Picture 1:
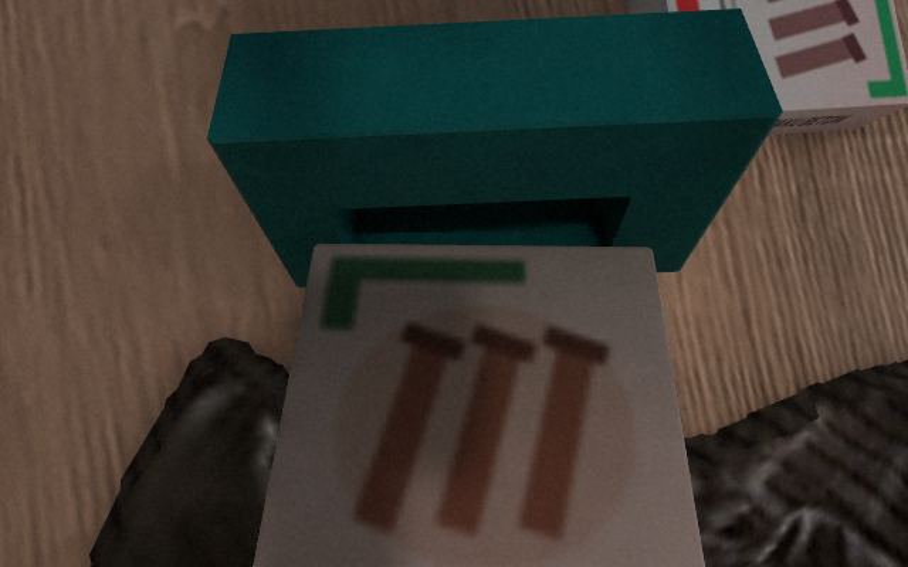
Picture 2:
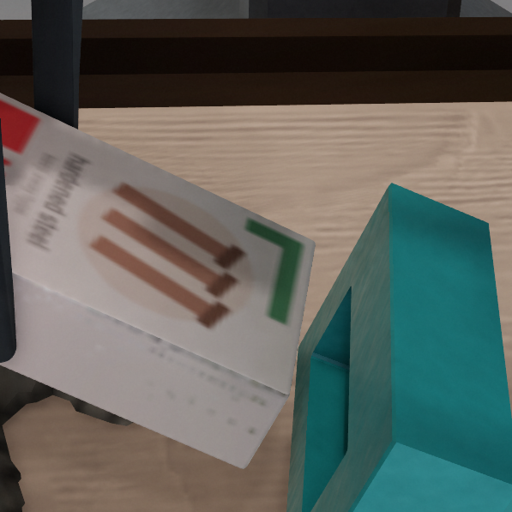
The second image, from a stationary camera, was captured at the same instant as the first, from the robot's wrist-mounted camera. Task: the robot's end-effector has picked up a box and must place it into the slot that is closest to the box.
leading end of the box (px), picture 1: [480, 274]
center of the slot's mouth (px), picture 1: [478, 234]
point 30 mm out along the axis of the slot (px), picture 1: [485, 350]
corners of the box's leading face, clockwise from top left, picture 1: [312, 241], [653, 244], [623, 303], [338, 299]
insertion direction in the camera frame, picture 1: [-0.03, -0.88, 0.47]
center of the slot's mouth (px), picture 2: [327, 398]
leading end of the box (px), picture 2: [283, 349]
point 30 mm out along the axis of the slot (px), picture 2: [216, 357]
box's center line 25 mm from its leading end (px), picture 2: [189, 308]
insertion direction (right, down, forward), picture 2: [0.89, 0.37, 0.27]
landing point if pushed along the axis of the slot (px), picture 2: [342, 371]
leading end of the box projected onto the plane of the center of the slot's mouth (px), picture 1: [476, 213]
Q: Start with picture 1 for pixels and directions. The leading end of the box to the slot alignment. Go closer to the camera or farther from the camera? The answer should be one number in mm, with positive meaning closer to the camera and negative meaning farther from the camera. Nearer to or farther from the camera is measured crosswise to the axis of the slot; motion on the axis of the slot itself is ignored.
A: -9.0
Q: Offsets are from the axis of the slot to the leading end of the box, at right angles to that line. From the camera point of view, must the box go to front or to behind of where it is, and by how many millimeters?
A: To behind, 9.0 mm
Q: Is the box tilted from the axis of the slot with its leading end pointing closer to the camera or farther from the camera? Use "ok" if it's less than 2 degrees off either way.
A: ok
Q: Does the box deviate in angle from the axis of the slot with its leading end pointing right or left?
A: right
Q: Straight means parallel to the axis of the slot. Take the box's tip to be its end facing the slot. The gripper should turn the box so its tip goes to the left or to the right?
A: So the tip goes to the left.
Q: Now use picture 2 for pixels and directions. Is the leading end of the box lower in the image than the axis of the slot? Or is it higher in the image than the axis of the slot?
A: higher
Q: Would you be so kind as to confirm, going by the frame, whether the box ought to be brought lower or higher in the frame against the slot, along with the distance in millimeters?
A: Lower, 7.6 mm
